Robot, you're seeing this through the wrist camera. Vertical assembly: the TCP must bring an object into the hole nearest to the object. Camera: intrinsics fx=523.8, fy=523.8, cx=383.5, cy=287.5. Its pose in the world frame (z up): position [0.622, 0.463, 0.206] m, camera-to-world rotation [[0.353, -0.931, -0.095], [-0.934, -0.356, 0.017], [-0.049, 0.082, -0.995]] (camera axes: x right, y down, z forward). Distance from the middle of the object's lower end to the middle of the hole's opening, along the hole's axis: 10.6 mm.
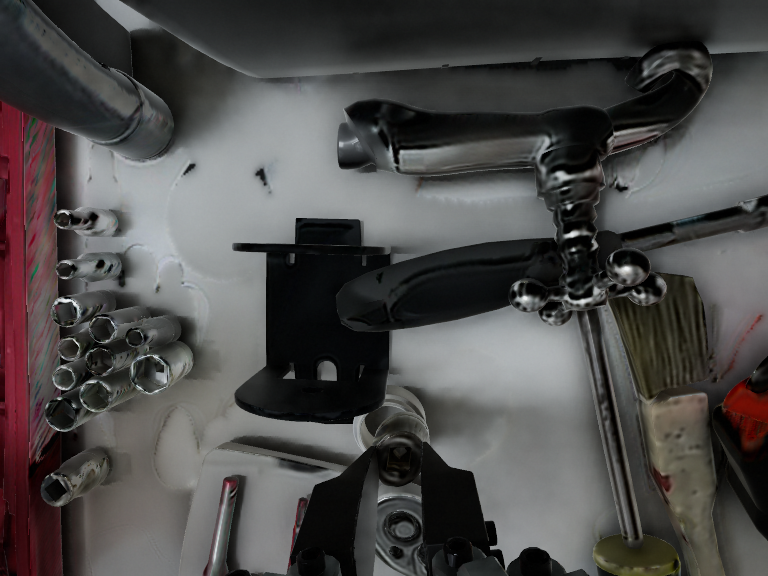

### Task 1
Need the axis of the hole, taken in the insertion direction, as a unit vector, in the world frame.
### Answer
[0.00, 0.00, -1.00]
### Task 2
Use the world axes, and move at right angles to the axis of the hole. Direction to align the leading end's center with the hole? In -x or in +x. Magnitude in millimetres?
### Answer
-x, 3 mm
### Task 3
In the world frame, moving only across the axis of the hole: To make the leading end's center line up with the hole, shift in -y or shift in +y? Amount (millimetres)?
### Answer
+y, 4 mm
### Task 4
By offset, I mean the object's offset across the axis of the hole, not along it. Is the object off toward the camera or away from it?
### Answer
toward
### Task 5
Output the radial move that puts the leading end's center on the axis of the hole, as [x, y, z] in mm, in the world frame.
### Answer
[-3.4, 3.7, 0.0]
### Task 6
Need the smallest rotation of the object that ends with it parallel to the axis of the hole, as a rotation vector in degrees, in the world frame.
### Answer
[1, -1, 0]
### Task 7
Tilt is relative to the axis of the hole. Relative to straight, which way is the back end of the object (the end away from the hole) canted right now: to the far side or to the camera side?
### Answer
Camera side
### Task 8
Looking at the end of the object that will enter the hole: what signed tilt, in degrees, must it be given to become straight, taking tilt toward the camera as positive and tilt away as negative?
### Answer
2°
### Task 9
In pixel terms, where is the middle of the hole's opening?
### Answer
[389, 433]
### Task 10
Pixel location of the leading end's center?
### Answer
[401, 439]
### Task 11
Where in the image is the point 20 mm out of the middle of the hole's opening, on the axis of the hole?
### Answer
[387, 455]
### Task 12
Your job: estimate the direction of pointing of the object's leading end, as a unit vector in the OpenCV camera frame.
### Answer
[0.06, -0.05, 1.00]
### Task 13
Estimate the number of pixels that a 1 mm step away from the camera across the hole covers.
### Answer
2.7
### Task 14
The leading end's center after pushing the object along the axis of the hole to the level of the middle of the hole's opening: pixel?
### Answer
[402, 428]
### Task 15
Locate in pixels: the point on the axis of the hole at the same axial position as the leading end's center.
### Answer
[388, 444]
